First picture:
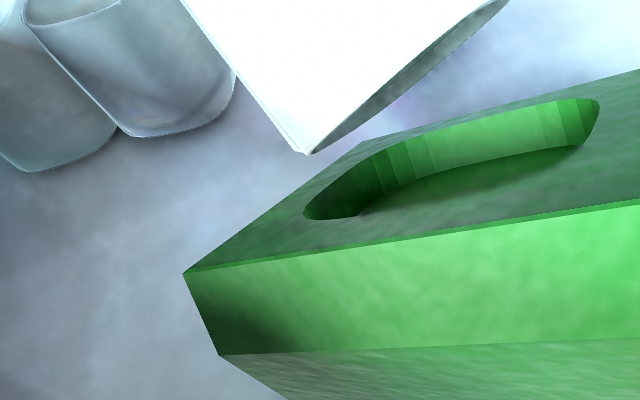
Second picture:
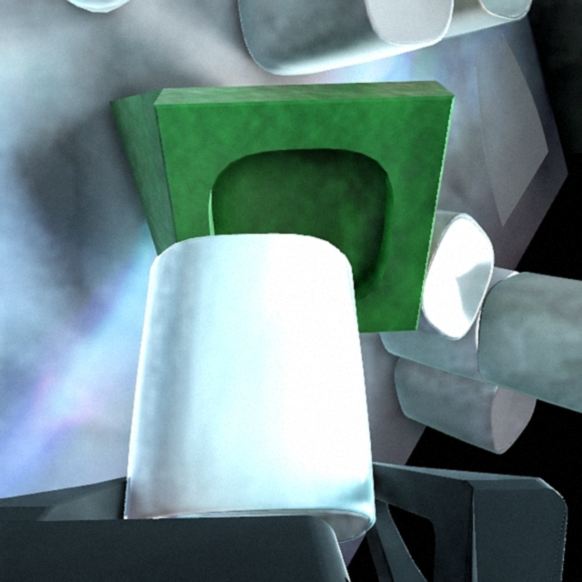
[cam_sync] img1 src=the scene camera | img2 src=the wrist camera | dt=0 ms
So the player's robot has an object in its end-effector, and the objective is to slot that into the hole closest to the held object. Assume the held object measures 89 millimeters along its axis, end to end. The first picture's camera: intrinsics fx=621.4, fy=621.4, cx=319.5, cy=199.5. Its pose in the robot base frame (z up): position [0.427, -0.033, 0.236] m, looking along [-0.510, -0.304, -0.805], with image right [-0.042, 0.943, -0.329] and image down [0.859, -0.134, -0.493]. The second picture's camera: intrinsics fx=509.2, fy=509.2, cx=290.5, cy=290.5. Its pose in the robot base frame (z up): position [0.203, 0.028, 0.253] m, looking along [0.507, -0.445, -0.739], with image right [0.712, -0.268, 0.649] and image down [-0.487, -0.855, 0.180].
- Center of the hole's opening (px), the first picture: (448, 155)
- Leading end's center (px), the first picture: (413, 74)
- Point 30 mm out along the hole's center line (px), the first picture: (414, 50)
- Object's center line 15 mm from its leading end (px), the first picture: (383, 36)
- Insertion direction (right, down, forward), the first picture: [0.35, 0.91, 0.23]
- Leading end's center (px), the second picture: (254, 290)
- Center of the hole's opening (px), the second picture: (301, 237)
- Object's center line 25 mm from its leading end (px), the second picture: (254, 346)
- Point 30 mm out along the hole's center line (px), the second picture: (307, 276)
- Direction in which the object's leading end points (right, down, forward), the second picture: [-0.04, -0.84, 0.55]
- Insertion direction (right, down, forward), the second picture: [-0.06, -0.57, 0.82]
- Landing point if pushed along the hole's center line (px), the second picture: (254, 262)
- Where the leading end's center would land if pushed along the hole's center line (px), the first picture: (435, 141)

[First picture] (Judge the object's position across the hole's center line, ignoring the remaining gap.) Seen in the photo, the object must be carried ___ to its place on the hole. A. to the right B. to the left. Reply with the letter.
A

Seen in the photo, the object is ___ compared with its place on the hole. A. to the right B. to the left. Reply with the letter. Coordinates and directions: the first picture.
B

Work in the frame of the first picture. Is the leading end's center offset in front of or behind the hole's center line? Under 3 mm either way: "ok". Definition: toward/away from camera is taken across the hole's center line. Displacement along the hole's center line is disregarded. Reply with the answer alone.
Behind

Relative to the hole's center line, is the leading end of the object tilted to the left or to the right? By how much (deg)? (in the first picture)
20° right

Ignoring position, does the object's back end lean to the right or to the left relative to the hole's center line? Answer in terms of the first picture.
Left

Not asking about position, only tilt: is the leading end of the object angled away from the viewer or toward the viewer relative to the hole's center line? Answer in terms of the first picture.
Toward

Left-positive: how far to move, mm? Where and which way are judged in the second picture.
-21 mm

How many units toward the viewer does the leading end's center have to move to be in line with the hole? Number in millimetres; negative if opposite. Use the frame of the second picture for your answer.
10

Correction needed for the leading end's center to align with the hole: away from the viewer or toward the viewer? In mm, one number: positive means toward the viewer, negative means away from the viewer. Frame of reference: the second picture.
10
